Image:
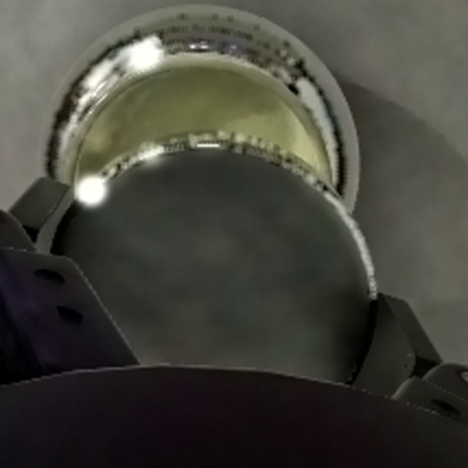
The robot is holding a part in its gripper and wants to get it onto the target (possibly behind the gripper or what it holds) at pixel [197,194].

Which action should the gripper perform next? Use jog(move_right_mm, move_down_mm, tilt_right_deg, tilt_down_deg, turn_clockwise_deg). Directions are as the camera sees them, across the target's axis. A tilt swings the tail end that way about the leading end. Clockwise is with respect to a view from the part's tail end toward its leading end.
jog(-2.4, -12.7, 0, 1, 0)

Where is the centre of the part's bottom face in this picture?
(208, 287)

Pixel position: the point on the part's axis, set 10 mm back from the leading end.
(208, 304)

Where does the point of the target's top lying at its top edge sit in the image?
(197, 55)

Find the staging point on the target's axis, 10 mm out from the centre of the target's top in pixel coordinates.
(197, 205)

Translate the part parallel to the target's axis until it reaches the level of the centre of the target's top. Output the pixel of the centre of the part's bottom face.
(208, 248)

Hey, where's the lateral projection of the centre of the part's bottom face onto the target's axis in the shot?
(196, 226)

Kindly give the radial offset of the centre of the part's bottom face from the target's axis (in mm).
13
